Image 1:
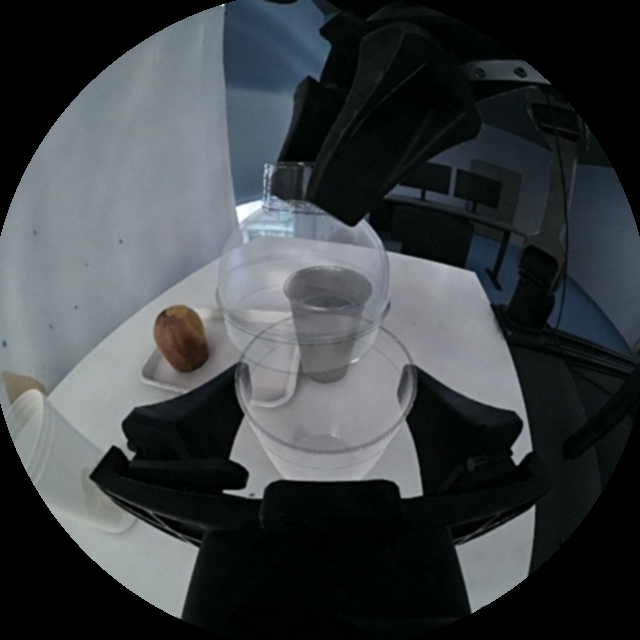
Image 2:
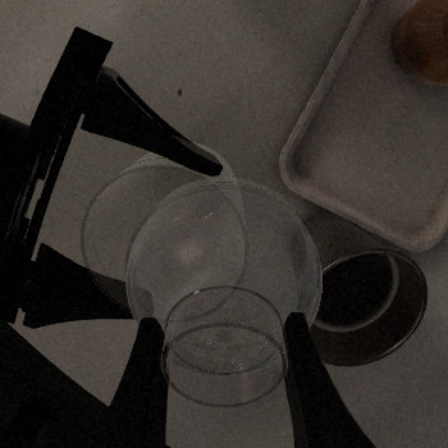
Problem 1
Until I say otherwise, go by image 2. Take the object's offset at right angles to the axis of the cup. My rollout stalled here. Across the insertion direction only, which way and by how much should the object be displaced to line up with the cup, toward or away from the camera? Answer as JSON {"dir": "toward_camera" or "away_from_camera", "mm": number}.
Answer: {"dir": "away_from_camera", "mm": 7.3}

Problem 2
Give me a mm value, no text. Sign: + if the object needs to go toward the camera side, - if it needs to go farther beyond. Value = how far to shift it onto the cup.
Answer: -7.3

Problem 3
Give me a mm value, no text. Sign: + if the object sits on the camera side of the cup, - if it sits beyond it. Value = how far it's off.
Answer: 7.3

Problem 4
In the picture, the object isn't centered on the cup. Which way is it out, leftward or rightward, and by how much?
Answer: Rightward, 30.1 mm

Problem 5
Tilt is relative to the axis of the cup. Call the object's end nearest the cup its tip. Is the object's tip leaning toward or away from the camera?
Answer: It's leaning toward the camera.

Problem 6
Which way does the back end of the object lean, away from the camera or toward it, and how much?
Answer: Away from the camera, 6 degrees.

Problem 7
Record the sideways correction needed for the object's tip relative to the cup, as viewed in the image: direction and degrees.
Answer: Right, 2°

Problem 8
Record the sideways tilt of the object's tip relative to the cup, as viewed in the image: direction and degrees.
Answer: Left, 2°

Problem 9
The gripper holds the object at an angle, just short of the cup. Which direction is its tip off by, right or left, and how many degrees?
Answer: Left, 2 degrees
